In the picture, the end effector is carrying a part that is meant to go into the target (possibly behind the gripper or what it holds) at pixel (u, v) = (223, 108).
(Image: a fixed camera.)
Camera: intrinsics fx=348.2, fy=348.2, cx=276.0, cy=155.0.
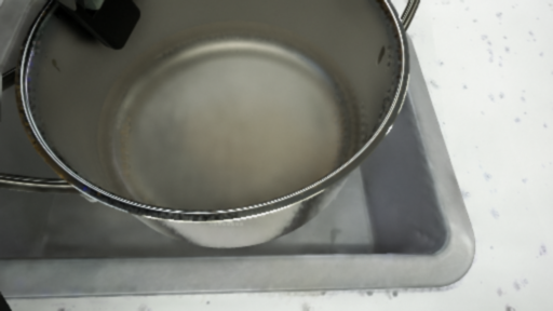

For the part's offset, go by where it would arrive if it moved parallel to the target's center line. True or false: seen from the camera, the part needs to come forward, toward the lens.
False
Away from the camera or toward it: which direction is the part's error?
Toward the camera.
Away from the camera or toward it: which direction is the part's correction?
Away from the camera.
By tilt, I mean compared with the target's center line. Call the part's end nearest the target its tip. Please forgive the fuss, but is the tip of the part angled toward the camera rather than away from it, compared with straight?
No
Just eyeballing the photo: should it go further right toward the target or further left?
It should go further left.
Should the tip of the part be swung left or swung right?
It should be swung left.
